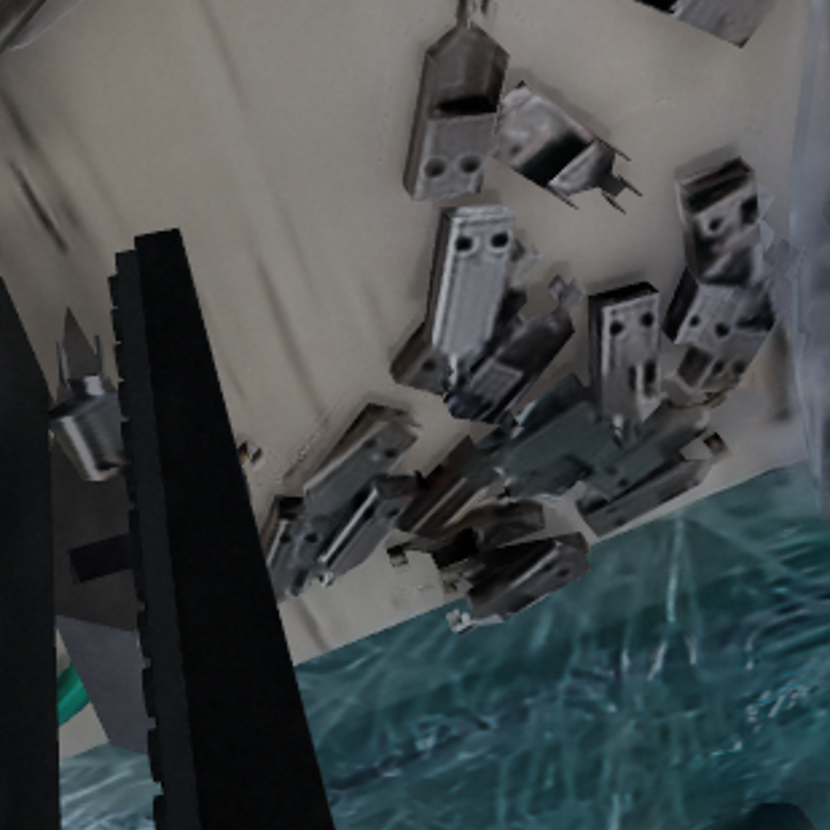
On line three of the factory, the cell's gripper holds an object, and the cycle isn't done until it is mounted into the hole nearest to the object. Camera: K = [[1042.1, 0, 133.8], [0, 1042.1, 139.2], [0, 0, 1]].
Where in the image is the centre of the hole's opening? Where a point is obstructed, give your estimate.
(117, 553)

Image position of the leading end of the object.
(128, 457)

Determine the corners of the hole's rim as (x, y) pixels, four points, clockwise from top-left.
(67, 550), (159, 523), (167, 557), (73, 585)

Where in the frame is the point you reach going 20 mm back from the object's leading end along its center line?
(103, 406)

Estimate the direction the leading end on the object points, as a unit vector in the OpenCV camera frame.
[0.14, 0.54, 0.83]

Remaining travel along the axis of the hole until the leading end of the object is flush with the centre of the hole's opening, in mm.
11.7 mm

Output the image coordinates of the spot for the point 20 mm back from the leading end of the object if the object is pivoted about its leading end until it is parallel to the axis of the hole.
(94, 353)

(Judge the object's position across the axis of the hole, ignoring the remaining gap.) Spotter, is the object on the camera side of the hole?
No

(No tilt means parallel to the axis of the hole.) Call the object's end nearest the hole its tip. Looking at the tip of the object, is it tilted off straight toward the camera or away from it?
Away

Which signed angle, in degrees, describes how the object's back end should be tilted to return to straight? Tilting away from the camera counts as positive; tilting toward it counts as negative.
+20°

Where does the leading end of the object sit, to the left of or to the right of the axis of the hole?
Right

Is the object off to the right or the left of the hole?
It's off to the right.

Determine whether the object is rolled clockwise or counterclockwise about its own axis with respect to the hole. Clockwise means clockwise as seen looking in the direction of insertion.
Clockwise

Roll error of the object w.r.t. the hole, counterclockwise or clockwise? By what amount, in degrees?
6 deg clockwise
